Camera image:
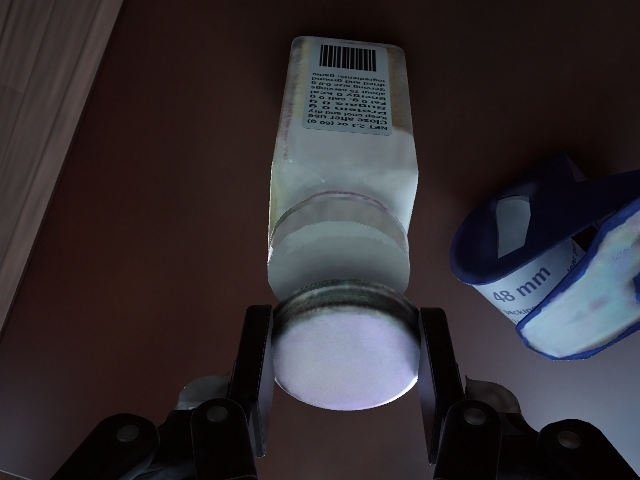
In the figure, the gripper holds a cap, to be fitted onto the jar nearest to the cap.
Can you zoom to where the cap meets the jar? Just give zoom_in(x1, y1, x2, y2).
zoom_in(160, 140, 500, 480)
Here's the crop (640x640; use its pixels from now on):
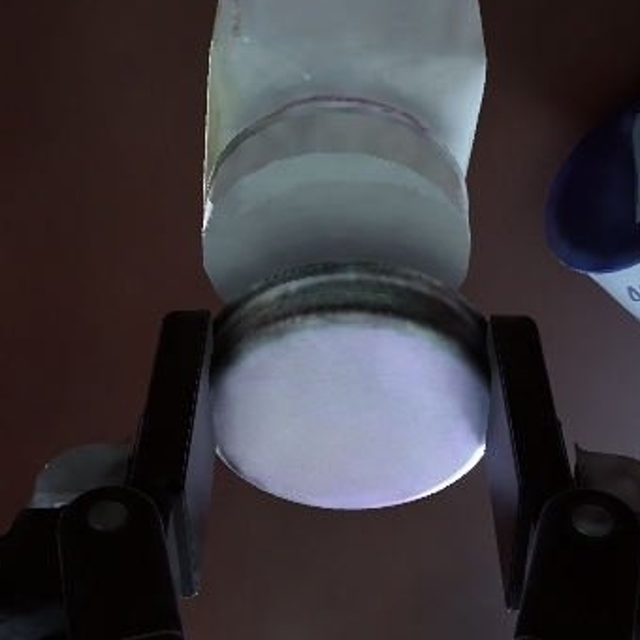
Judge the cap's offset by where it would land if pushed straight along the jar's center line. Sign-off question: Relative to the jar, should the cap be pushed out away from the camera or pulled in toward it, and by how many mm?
In toward the camera, 18 mm
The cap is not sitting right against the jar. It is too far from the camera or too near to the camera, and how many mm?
Too far from the camera, by 18 mm.
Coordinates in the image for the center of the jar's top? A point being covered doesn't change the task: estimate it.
(335, 256)
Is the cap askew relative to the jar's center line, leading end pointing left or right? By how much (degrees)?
0°
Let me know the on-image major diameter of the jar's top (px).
270 px
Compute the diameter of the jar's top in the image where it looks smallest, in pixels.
194 px
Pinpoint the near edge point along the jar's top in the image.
(336, 150)
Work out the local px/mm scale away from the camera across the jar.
5.1
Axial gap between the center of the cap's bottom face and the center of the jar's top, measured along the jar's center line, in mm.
5 mm
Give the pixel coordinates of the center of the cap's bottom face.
(349, 366)
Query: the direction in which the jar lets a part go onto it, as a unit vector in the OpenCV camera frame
[0.04, -0.65, 0.76]
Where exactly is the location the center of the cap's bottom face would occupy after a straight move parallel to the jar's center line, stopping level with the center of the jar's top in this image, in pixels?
(350, 343)
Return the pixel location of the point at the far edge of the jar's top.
(334, 348)
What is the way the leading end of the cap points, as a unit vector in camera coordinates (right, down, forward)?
[0.03, -0.64, 0.77]
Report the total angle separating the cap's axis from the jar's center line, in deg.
1°
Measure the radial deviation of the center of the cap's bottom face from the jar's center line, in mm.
18 mm
